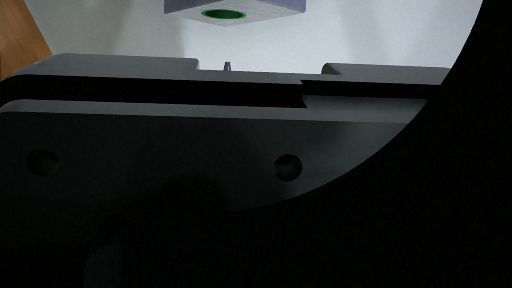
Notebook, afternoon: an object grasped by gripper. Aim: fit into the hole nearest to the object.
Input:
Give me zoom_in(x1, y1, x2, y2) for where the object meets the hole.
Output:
zoom_in(170, 0, 270, 100)
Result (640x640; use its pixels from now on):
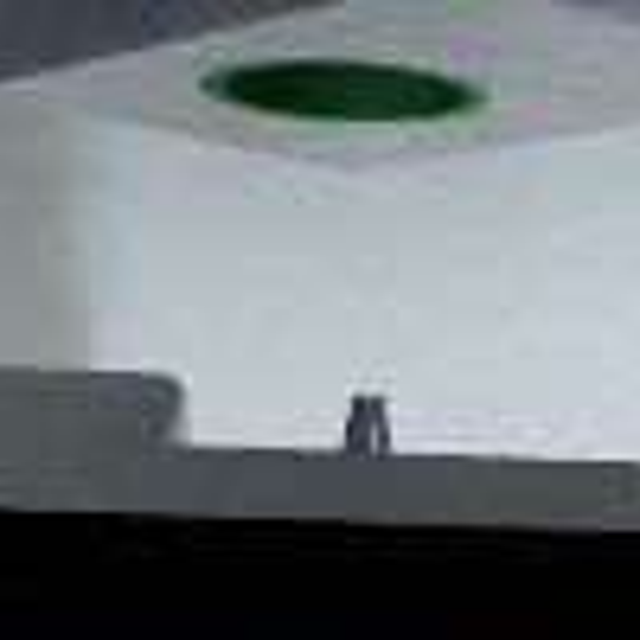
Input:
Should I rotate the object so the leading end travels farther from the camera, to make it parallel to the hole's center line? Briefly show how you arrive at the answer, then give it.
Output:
If it were straight, the object would be seen about 82° from end-on
It's seen about 86° from end-on
Its rear end leans 86 - 82 = 4° farther from the camera, so its leading end points closer to the camera
=> yes
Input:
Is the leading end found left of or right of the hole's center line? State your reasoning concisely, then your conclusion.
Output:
Leading end at [368, 396], hole at [344, 92]
Gap along the axis ≈ 13.6 mm
Pushed straight in, it lands at [381, 85]
Its miss has a component of 36.9 px right
Scale that way ≈ 22.83 px/mm
Offset = 36.9 / 22.83 = 1.6 mm
=> right
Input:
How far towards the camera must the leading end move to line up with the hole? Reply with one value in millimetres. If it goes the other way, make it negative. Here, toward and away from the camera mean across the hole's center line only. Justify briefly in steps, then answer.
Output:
Leading end at [368, 396], hole at [344, 92]
Gap along the axis ≈ 13.6 mm
Pushed straight in, it lands at [381, 85]
Its miss has a component of 9.4 px closer to the camera
Scale that way ≈ 4.94 px/mm
Offset = 9.4 / 4.94 = 1.9 mm
=> -1.9
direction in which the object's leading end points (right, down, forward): [0.03, -1.00, -0.07]
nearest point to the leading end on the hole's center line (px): [331, 400]
